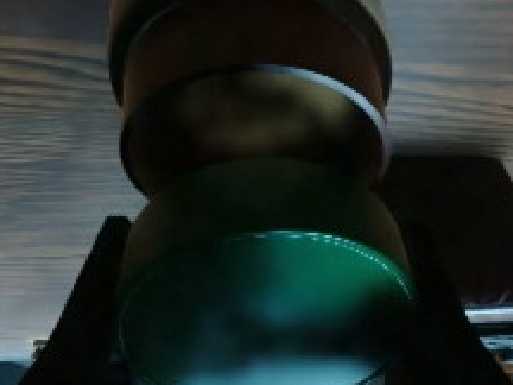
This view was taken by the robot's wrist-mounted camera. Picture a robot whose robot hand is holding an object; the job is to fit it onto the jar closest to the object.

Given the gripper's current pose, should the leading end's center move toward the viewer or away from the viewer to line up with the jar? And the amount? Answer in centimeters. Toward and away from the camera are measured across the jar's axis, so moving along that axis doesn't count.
Toward, 1.86 cm
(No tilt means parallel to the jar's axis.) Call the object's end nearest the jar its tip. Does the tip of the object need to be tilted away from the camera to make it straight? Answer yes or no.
no
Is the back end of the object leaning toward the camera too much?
Yes
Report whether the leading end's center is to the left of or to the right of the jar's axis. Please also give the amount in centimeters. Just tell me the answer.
Right, 0.05 cm
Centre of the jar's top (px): x=261, y=169
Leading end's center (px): x=269, y=274
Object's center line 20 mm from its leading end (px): x=273, y=340
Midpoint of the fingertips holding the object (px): x=268, y=231
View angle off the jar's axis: 54 degrees
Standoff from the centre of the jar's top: 1.79 cm
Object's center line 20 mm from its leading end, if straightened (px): x=274, y=353
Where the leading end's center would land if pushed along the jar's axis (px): x=266, y=212
